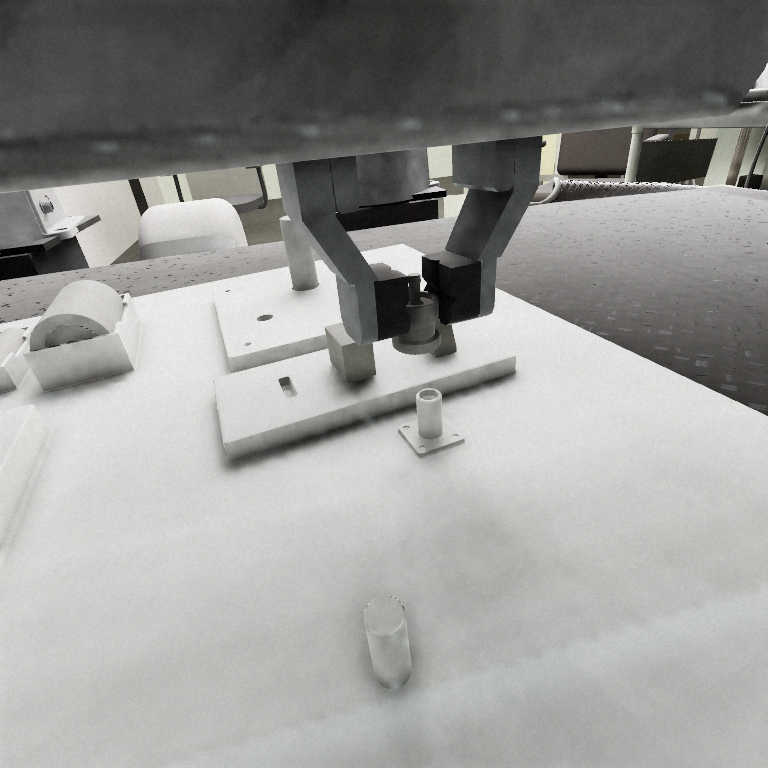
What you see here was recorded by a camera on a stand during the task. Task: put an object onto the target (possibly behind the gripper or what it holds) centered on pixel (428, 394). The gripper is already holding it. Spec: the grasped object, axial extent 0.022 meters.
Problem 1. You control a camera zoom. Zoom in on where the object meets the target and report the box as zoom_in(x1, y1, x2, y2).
zoom_in(340, 240, 530, 430)
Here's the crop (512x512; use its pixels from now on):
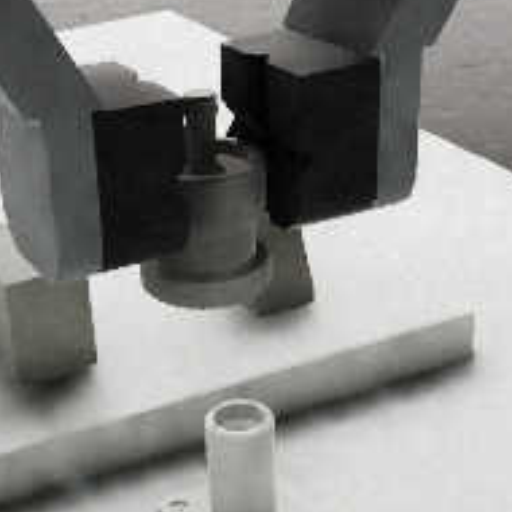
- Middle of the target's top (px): (239, 416)
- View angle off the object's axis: 64°
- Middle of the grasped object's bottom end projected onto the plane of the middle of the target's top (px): (213, 412)
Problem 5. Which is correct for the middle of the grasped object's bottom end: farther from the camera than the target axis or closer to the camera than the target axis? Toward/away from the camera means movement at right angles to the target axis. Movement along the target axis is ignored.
Farther
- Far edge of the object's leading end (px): (204, 253)
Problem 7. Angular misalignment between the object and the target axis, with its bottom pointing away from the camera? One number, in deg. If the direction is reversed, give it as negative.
0
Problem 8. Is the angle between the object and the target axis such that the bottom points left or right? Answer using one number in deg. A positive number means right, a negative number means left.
-1
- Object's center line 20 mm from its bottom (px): (200, 110)
